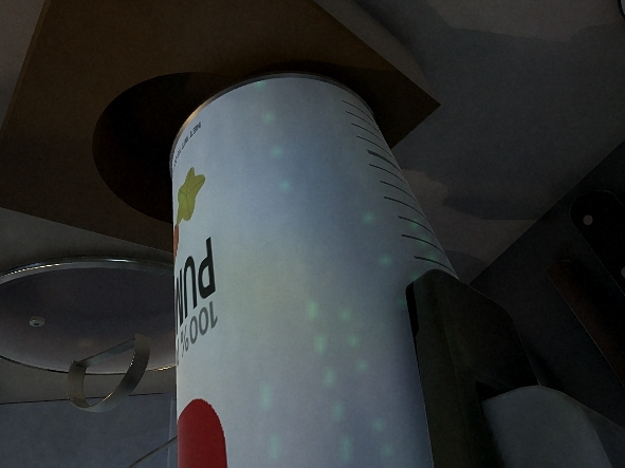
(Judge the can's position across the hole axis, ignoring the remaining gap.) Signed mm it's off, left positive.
-26.3 mm

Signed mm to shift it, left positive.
26.3 mm

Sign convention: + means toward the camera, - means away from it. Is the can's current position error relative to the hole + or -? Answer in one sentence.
The error is +.

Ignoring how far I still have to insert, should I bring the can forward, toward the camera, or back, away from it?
I should bring it back.

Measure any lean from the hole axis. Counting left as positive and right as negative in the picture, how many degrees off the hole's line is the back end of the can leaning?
-4.2°

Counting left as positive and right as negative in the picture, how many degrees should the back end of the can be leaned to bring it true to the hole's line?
4.2°

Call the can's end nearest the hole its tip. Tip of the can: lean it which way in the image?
Right
